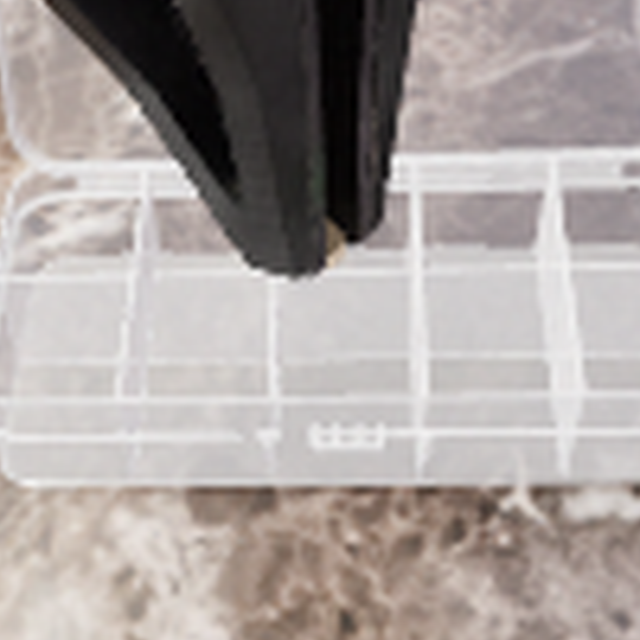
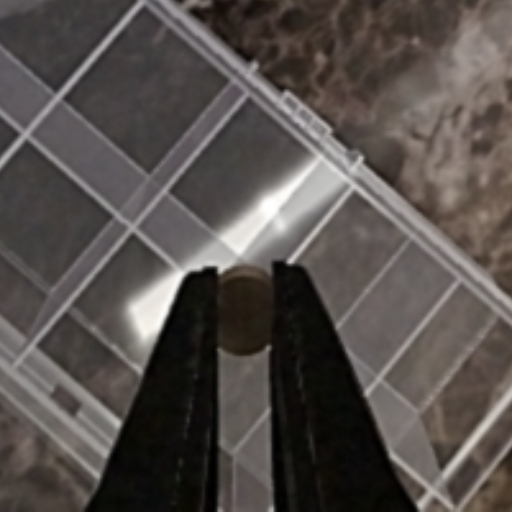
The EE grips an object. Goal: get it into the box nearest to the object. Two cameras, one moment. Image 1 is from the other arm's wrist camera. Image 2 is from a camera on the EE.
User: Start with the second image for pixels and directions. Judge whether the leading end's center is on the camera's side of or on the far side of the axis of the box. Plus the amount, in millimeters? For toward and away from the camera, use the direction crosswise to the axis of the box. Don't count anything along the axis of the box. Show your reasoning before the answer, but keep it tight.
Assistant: The second image: leading end at (243, 297), box at (243, 206)
The first image: leading end at (309, 257), box at (347, 332)
Let g be the gap along the axis, d the offset away from the second image's camera, and s the offset to the right in the second image
s ≈ -0.2 mm
In the second image it looks 12.7 mm out along the axis: 0.44 g + 0.9 d = 12.7
In the first image it looks 11.6 mm out along the axis: 0.76 g + 0.48 d - 0.44 s = 11.6
Solving: g = 9.0 mm, d = 9.7 mm
Answer: far side, 9.7 mm

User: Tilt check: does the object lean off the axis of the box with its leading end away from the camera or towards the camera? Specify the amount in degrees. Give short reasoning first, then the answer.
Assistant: If it were straight, the object would be seen about 33° from end-on
It's seen about 33° from end-on
Its back end leans 33 - 33 = 0°
Answer: 0°
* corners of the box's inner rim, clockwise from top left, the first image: (277, 273), (417, 270), (423, 396), (273, 398)
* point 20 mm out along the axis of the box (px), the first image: (349, 227)
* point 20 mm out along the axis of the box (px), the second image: (244, 278)
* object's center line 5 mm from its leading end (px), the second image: (243, 319)
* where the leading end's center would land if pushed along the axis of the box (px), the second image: (243, 263)
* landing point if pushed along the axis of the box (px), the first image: (310, 302)

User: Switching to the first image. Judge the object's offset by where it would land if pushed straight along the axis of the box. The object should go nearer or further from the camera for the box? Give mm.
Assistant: Nearer, 7.5 mm.

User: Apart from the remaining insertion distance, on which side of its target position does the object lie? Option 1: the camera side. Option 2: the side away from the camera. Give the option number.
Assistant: 2
